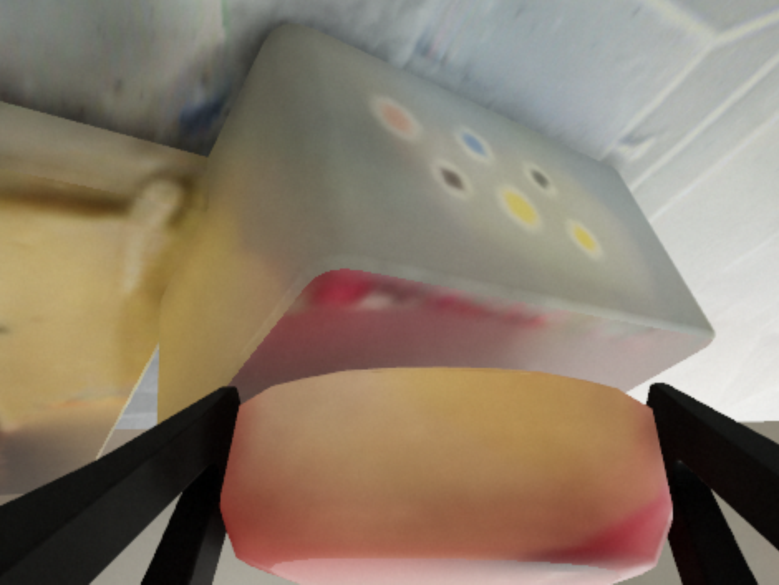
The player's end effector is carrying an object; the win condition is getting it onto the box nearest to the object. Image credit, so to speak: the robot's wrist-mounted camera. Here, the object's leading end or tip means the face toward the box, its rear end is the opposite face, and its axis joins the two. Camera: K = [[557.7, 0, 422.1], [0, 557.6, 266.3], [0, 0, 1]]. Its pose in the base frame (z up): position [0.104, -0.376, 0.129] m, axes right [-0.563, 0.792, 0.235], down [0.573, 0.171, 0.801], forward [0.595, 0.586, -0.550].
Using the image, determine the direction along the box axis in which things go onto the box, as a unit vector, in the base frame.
[0.00, 0.00, -1.00]
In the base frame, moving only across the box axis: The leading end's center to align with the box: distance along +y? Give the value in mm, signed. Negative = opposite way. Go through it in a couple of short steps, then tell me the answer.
Move right ≈ 8.8 mm, along [-0.68, 0.74, 0.00]
Move to the far side ≈ 0.6 mm, along [0.74, 0.68, 0.00]
y: 8.8 × 0.74 + 0.6 × 0.68 = 6.9 mm
Final answer: 6.9
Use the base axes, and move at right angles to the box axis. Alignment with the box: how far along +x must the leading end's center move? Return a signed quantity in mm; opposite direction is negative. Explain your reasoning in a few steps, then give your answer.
Move right ≈ 8.8 mm, along [-0.68, 0.74, 0.00]
Move to the far side ≈ 0.6 mm, along [0.74, 0.68, 0.00]
x: 8.8 × -0.68 + 0.6 × 0.74 = -5.5 mm
Final answer: -5.5
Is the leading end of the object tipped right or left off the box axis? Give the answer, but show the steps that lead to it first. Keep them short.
Leading end at [443, 468]
20 mm back along its center line: [443, 550]
If it were straight, that would be at [463, 548]
The difference has a component of 20.3 px left
At about 3.96 px/mm, that's 20.3 / 3.96 = 5.1 mm
Its rear end leans asin(5.1 / 20) = 15° that way, so its leading end points right
Final answer: Right
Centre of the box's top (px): [457, 402]
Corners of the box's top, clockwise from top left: [319, 254], [728, 337], [510, 459], [148, 475]
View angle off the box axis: 71°
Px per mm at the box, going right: 3.4
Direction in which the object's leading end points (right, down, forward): [0.02, -0.83, 0.55]
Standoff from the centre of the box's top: 17.2 mm
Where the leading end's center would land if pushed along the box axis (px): [428, 409]
